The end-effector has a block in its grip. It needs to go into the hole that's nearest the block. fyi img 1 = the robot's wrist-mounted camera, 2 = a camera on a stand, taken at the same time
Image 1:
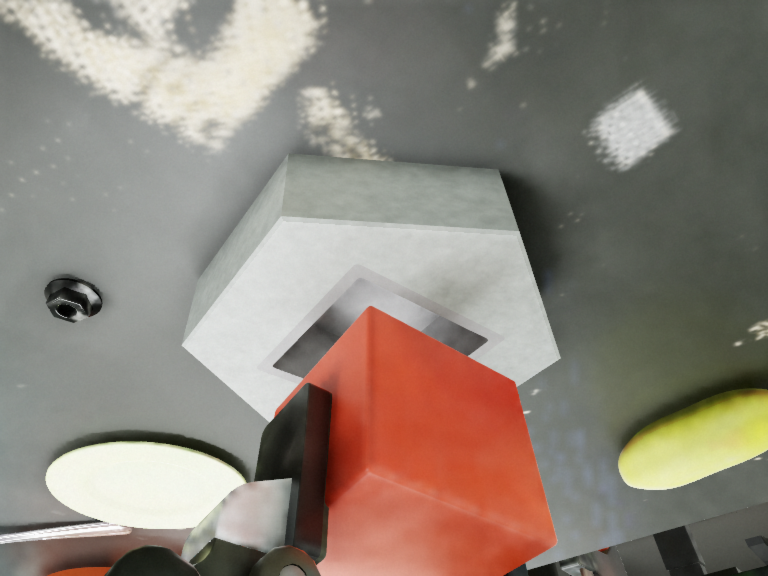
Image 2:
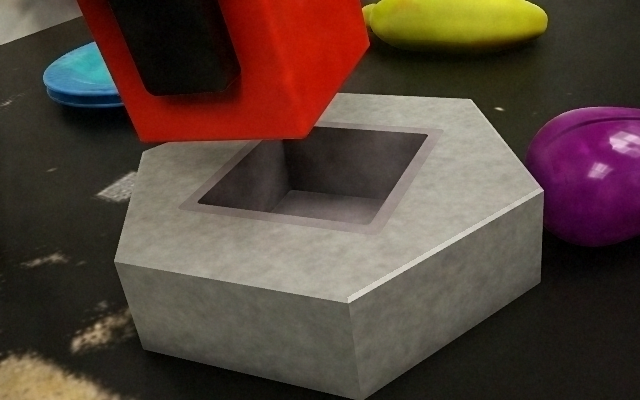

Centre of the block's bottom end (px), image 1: (393, 395)
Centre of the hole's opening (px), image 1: (379, 353)
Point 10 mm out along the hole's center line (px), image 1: (380, 380)
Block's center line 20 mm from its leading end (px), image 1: (395, 459)
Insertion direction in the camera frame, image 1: [-0.05, -0.72, 0.69]
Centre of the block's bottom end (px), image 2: (260, 93)
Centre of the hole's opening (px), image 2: (317, 167)
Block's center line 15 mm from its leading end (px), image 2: (242, 39)
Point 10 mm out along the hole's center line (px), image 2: (312, 133)
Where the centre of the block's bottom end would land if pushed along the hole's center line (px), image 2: (274, 171)
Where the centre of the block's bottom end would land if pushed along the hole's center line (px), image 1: (388, 329)

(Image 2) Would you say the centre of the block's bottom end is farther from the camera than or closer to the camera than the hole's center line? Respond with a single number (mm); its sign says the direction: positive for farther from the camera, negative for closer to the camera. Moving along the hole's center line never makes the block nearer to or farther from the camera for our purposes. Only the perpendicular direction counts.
1.3

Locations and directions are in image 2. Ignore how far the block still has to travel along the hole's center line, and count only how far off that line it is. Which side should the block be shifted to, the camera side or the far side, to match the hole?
The camera side, 1.3 mm.

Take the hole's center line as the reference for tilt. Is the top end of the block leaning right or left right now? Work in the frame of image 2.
Left

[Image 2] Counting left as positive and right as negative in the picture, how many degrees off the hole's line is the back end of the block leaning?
8°

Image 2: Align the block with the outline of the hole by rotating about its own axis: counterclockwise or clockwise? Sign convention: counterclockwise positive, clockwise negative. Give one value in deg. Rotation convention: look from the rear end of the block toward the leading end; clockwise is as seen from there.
-1

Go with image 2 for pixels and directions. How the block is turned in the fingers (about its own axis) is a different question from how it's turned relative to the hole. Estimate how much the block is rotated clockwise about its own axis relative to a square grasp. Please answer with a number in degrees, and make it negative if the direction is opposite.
-1
